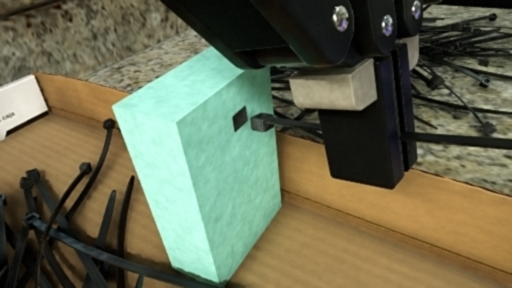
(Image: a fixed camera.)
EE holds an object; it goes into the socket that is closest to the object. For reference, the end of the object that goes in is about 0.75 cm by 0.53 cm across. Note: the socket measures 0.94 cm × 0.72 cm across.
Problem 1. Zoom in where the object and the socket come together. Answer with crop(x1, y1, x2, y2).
crop(200, 40, 340, 180)
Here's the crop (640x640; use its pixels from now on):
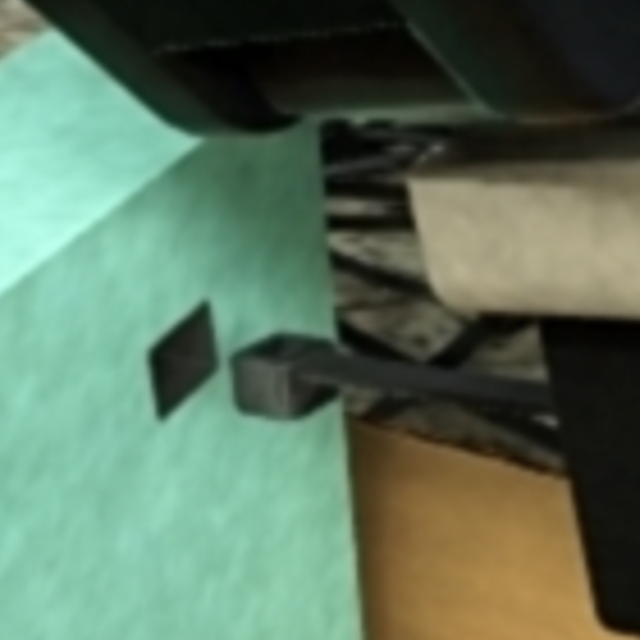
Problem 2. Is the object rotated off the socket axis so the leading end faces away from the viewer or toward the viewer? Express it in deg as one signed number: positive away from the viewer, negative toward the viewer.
14
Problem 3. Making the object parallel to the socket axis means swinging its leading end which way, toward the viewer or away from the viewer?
Toward
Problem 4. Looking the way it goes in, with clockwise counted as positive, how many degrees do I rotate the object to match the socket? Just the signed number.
-9
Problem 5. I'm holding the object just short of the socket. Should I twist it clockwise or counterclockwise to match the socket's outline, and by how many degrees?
Counterclockwise, 9 degrees.
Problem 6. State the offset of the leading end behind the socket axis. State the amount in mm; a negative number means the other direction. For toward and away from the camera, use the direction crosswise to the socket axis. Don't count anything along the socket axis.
-2.1
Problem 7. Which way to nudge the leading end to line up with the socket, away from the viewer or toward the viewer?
Away
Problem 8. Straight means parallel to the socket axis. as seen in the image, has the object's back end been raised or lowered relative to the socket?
it's been raised.
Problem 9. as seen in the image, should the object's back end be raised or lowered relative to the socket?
it should be lowered.
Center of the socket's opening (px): (184, 360)
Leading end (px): (252, 370)
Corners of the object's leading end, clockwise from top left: (218, 355), (277, 328), (285, 384), (228, 413)
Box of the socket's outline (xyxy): [148, 300, 216, 421]
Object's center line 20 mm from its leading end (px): (443, 395)
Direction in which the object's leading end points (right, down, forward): [-0.73, -0.14, 0.67]
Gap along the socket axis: 8.2 mm
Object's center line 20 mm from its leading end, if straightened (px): (468, 419)
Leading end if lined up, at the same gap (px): (263, 378)
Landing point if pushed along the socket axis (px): (173, 351)
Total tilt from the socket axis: 14 degrees
